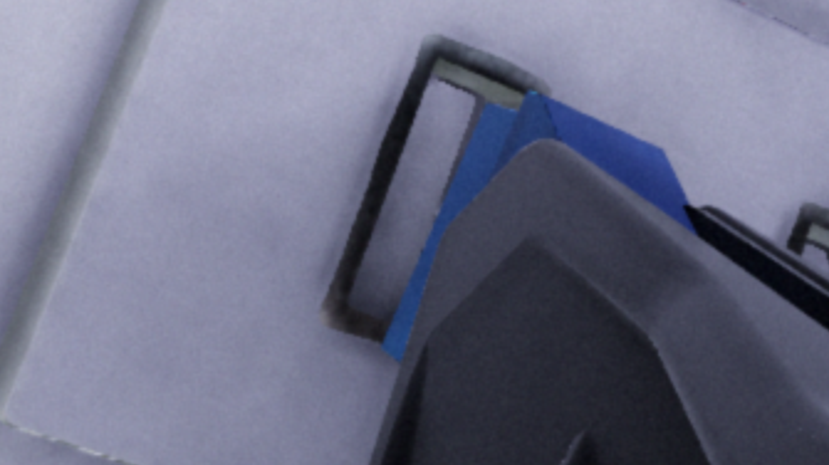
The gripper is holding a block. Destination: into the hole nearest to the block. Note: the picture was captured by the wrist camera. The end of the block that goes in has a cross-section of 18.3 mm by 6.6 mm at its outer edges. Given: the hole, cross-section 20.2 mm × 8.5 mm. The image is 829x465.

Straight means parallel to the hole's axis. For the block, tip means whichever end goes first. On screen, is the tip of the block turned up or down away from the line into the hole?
up
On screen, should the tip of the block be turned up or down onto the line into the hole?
down
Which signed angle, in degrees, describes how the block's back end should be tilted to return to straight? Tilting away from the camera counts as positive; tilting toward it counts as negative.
+3°
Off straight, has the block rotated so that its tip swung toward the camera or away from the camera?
Away from the camera
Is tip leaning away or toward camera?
away
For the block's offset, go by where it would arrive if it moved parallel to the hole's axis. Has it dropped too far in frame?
Yes
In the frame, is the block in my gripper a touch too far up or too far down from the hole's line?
down
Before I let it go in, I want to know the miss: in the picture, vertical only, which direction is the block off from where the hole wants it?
Down
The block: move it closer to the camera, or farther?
Farther
